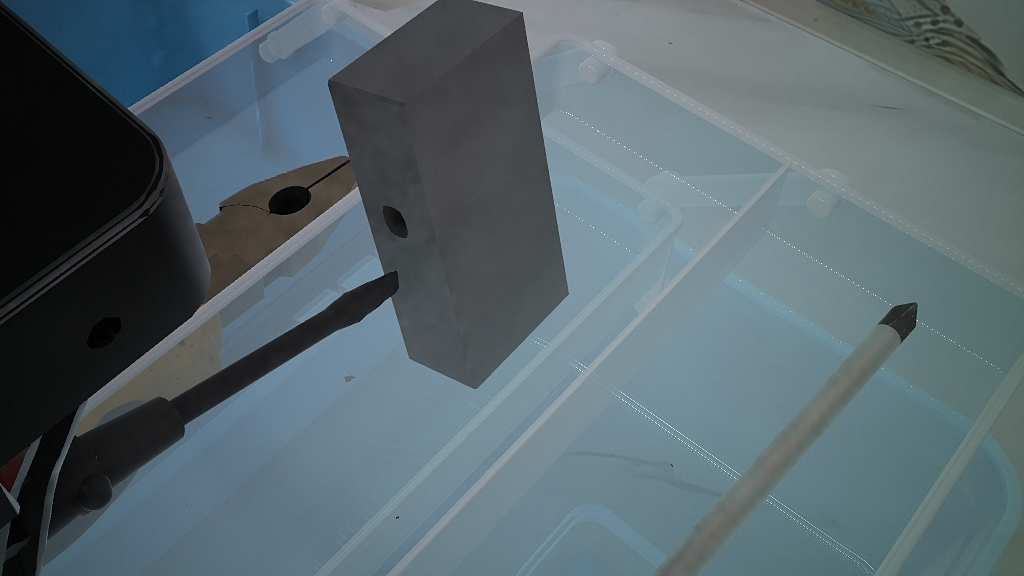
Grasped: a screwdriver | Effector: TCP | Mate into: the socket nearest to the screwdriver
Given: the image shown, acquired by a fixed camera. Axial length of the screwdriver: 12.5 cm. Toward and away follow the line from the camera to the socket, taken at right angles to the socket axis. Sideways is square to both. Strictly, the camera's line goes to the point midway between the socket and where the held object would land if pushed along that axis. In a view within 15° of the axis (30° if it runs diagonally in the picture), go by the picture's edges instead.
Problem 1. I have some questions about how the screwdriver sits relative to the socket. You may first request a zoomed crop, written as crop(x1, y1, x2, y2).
crop(270, 200, 500, 430)
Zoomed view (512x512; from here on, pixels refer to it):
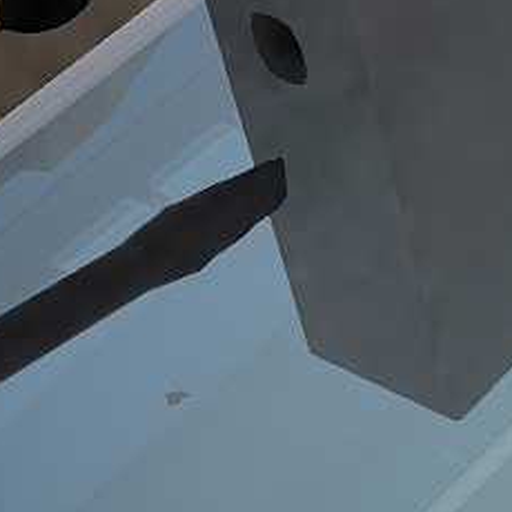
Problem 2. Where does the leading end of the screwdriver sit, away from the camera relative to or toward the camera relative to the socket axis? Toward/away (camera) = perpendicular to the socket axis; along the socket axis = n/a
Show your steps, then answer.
Leading end at [283, 178], socket at [279, 49]
Gap along the axis ≈ 4.7 mm
Pushed straight in, it lands at [321, 143]
Its miss has a component of 30.8 px away from the camera
Scale that way ≈ 6.21 px/mm
Offset = 30.8 / 6.21 = 5.0 mm
Answer: Away
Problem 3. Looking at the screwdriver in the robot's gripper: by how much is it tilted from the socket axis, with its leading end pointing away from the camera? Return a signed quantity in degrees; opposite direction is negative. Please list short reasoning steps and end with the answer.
If it were straight, the screwdriver would be seen about 62° from end-on
It's seen about 56° from end-on
Its rear end leans 62 - 56 = 6° toward the camera, so its leading end points away from the camera
Answer: +6
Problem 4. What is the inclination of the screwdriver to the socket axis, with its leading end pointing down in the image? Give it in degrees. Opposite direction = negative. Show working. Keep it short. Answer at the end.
Leading end at [283, 178]
20 mm back along its center line: [95, 291]
If it were straight, that would be at [111, 332]
The difference has a component of 41.5 px up in the image
At about 13.21 px/mm, that's 41.5 / 13.21 = 3.1 mm
Its rear end leans asin(3.1 / 20) = 9° that way, so its leading end points down in the image
Answer: +9
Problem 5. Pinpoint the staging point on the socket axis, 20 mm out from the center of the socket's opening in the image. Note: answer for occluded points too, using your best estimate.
[104, 198]
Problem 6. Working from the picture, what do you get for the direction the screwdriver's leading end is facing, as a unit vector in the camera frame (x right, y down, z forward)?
[0.65, -0.43, 0.62]
